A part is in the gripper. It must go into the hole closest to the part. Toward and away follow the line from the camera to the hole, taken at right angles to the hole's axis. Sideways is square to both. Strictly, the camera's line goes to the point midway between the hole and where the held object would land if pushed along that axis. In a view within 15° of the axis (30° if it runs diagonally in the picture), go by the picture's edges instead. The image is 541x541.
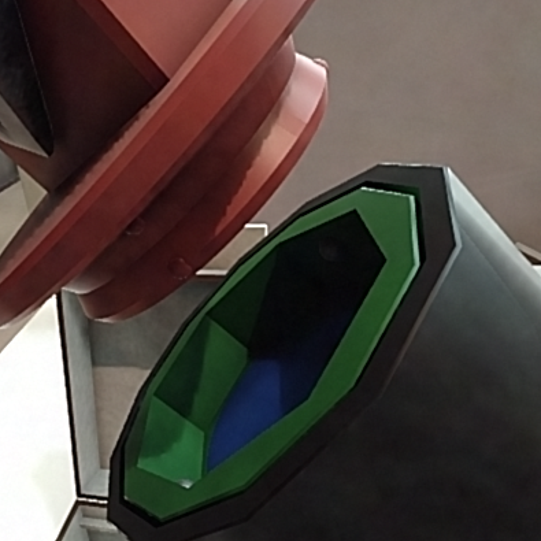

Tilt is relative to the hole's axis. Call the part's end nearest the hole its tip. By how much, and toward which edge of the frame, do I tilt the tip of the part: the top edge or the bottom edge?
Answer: 3° toward the top edge
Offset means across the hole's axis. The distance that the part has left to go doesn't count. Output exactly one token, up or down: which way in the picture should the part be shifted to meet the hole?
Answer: down
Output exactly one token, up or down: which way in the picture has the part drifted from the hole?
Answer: up
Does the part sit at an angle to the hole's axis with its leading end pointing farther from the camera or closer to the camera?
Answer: Farther
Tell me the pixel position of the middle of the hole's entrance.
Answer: [240, 343]
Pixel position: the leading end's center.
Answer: [197, 204]
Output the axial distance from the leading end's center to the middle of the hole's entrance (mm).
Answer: 16.0 mm
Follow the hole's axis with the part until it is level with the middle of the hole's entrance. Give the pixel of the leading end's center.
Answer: [282, 281]
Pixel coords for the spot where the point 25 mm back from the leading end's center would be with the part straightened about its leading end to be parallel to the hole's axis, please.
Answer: [38, 58]
